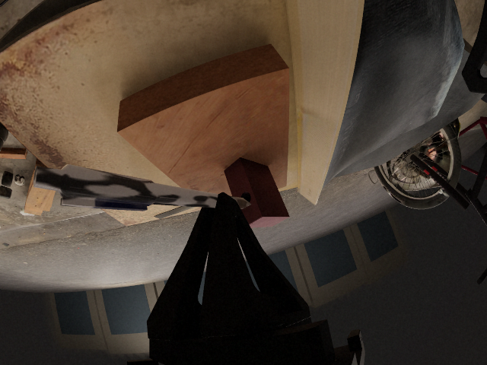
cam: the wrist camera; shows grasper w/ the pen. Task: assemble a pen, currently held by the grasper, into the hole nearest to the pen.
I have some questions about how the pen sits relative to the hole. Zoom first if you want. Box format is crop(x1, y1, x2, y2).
crop(210, 140, 310, 240)
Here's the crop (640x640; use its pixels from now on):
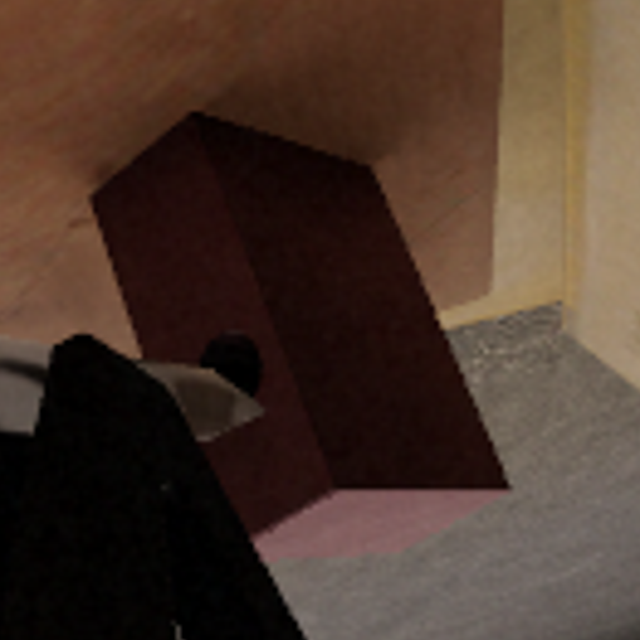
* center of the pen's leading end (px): [260, 410]
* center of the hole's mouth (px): [229, 373]
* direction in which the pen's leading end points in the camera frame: [0.43, 0.13, 0.89]
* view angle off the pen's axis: 24 degrees
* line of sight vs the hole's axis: 41 degrees
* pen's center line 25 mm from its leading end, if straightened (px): [111, 398]
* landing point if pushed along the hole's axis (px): [274, 411]
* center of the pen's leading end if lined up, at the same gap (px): [215, 371]

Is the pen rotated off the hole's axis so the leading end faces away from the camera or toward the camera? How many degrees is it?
15 degrees away

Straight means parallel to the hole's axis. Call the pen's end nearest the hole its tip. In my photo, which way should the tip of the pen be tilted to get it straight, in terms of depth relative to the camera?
Toward the camera

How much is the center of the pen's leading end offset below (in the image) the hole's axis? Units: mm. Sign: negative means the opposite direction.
4.2

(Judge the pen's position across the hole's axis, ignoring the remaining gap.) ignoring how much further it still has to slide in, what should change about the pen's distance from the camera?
make it farther

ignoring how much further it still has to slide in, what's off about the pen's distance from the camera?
it's too close
